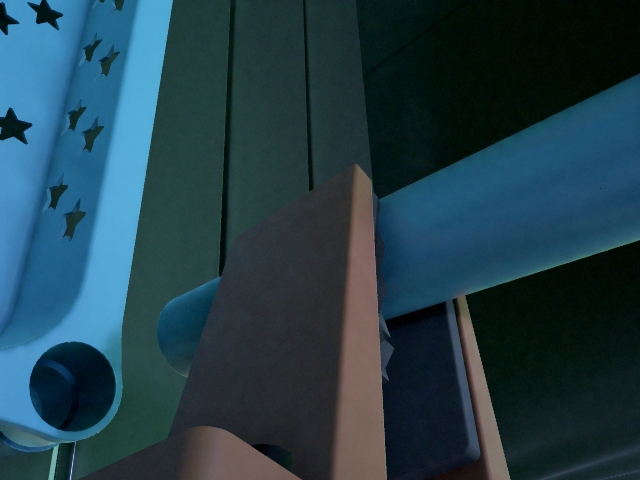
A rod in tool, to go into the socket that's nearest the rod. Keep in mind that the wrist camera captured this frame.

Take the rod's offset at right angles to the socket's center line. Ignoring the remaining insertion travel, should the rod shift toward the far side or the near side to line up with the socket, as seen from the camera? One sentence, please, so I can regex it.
It should shift toward the near side.

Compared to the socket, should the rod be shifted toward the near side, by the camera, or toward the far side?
Toward the near side, 12.7 mm.

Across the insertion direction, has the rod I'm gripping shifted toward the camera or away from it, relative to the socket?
It has shifted away from the camera.

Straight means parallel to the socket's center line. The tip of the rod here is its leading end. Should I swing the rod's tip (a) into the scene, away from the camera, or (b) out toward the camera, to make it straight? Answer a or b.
a

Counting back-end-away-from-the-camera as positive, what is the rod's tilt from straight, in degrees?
6.3 degrees
